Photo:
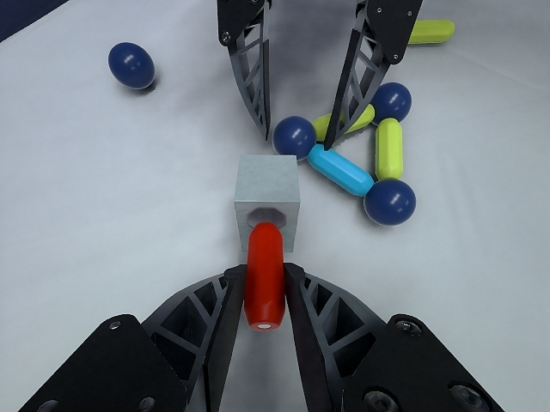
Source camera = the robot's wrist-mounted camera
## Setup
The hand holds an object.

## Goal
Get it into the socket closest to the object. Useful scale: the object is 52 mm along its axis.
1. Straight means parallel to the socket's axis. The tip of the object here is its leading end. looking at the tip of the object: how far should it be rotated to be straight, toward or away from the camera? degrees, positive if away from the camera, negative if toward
-3°

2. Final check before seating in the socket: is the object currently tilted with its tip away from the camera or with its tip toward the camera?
It is tilted with its tip 3° away from the camera.

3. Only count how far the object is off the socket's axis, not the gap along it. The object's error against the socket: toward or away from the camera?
Away

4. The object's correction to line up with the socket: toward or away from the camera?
Toward

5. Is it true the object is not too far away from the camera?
No
